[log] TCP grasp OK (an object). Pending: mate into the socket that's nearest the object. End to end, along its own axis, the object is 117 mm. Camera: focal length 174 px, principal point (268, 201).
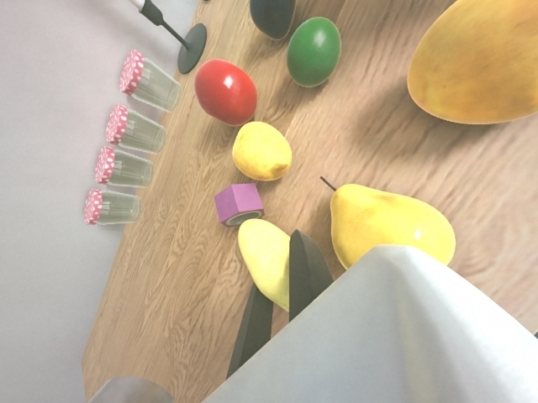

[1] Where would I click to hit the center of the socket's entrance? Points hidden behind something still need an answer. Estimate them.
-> (244, 218)
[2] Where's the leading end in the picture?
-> (244, 222)
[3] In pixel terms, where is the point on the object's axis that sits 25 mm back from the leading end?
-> (257, 238)
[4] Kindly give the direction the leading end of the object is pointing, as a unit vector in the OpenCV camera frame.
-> [-0.65, -0.65, 0.39]
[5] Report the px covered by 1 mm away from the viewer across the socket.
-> 0.2
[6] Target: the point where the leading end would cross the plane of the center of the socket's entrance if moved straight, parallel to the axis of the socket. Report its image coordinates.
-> (243, 218)
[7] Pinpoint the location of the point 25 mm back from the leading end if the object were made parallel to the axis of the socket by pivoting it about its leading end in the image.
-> (250, 243)
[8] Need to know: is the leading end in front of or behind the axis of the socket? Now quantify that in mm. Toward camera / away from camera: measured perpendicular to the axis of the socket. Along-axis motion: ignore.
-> Hard to tell from this view: somewhere between 8.0 mm in front and 9.0 mm behind. I'd look again from closer, or from another side.
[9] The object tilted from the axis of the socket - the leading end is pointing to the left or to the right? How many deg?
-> left, 22.2°
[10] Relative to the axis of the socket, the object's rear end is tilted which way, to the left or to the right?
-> right
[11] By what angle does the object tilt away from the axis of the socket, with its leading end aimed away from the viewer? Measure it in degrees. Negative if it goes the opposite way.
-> +9.6
